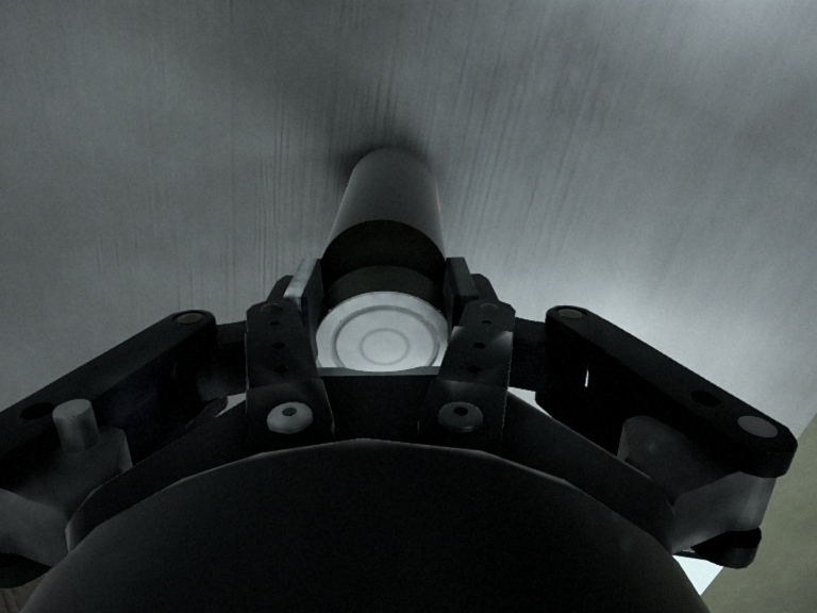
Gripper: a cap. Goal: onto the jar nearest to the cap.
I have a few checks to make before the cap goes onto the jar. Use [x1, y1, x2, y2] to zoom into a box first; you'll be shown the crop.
[240, 190, 550, 500]
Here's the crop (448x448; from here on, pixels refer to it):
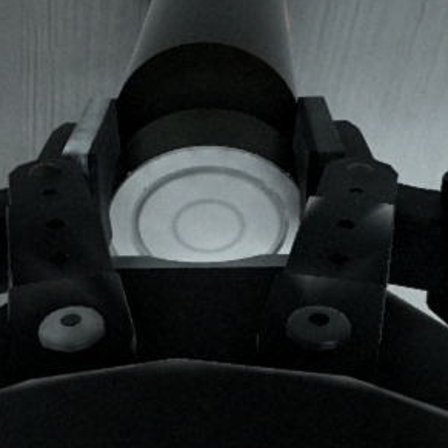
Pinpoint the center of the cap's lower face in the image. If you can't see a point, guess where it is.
[208, 185]
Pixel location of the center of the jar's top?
[207, 131]
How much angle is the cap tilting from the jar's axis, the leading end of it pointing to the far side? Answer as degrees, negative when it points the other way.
-9
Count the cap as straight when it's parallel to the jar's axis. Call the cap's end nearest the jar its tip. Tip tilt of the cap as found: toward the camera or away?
As found, the tip is tilted 9° toward the camera.
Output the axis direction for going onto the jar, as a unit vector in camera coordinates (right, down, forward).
[0.02, -0.50, 0.86]
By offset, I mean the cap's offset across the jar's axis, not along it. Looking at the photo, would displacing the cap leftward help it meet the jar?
Yes
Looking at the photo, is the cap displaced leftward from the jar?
No
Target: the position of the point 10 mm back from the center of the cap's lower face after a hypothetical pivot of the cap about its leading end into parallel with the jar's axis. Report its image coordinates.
[205, 211]
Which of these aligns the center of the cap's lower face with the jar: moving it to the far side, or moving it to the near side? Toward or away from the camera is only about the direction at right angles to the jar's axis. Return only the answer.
Near side
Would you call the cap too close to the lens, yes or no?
No
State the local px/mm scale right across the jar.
4.7
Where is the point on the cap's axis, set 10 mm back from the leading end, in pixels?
[208, 217]
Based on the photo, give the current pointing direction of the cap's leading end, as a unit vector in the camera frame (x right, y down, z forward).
[-0.04, -0.64, 0.77]
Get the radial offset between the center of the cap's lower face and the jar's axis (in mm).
10.3 mm
